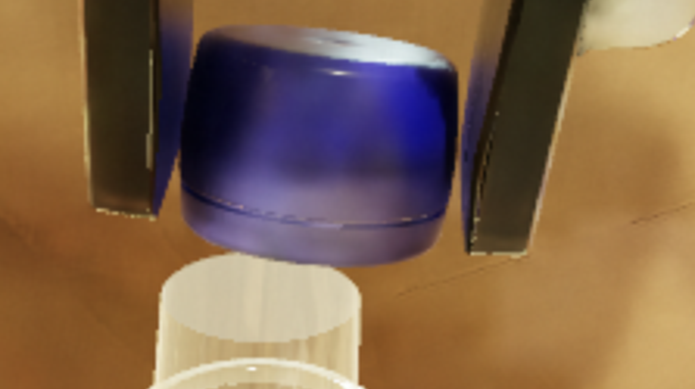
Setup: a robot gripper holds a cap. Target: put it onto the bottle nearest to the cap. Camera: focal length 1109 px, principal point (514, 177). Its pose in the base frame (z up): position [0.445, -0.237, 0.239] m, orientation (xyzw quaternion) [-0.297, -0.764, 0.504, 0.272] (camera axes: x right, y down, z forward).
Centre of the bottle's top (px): (261, 293)
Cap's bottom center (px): (312, 227)
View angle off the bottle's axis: 63°
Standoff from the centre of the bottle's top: 8.1 mm
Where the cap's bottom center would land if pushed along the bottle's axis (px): (309, 290)

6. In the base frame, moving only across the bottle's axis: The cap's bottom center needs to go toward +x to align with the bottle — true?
Yes

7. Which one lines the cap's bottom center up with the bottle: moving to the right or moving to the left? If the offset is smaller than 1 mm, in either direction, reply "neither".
Left

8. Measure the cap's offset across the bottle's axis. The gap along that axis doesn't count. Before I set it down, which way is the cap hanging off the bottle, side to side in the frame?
Right

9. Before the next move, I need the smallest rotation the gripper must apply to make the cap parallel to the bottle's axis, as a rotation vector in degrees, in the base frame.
[-4, 7, 0]

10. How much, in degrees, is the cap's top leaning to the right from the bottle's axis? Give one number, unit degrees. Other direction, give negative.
3

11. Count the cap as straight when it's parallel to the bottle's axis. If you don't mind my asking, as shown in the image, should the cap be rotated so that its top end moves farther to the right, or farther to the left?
Its top end should move 3° farther to the left.

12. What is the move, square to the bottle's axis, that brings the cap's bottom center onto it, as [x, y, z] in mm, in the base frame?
[5.1, -2.3, 0.0]

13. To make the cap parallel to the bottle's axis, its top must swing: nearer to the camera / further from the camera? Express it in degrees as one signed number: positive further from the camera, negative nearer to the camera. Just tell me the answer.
-7

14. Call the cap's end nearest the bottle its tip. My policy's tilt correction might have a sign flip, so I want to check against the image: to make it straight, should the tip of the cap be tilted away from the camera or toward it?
The tip should be tilted away from the camera.

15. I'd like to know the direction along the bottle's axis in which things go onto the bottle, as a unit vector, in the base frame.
[0.00, 0.00, -1.00]
